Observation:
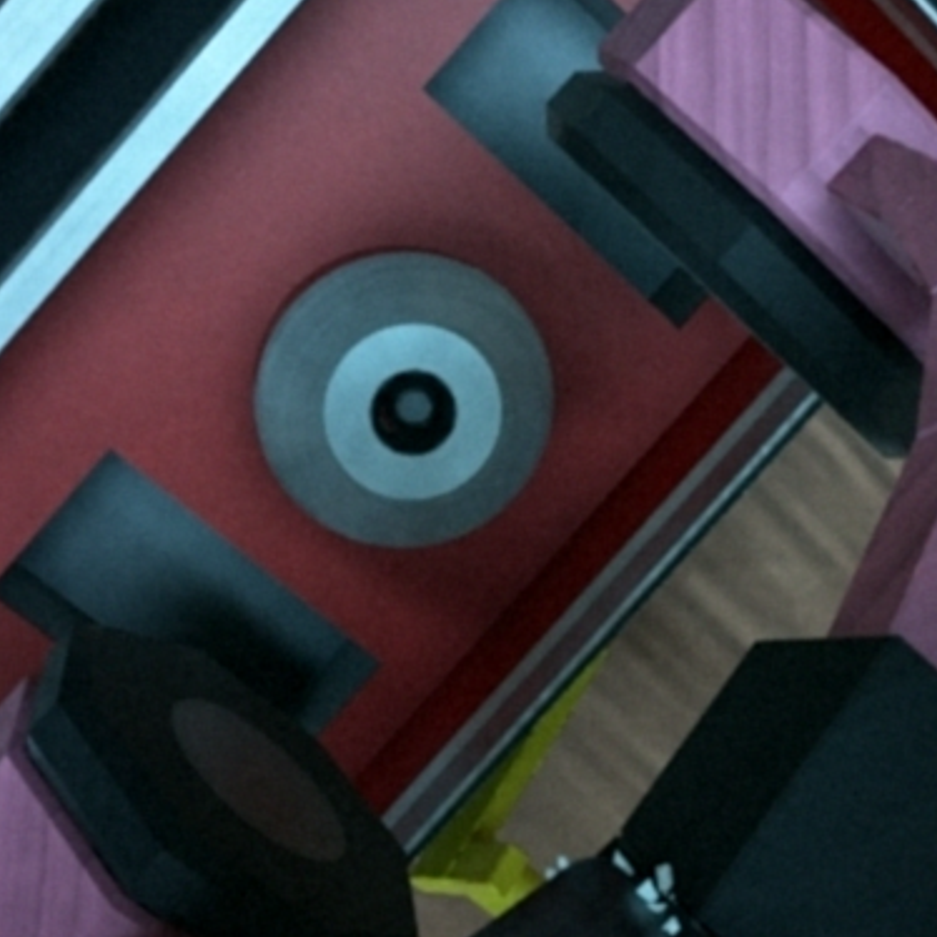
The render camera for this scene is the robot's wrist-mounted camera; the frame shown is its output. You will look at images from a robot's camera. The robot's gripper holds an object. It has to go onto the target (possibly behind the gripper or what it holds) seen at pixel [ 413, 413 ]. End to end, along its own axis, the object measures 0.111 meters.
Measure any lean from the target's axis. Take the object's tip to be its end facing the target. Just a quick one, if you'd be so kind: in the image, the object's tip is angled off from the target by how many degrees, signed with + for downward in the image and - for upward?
-5°

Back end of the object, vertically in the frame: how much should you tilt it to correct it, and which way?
5°, up

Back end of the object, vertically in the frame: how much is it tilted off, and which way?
5°, down

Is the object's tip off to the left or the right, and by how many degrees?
The right, 3°

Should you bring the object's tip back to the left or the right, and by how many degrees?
The left, 3°

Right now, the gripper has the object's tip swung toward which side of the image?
Right
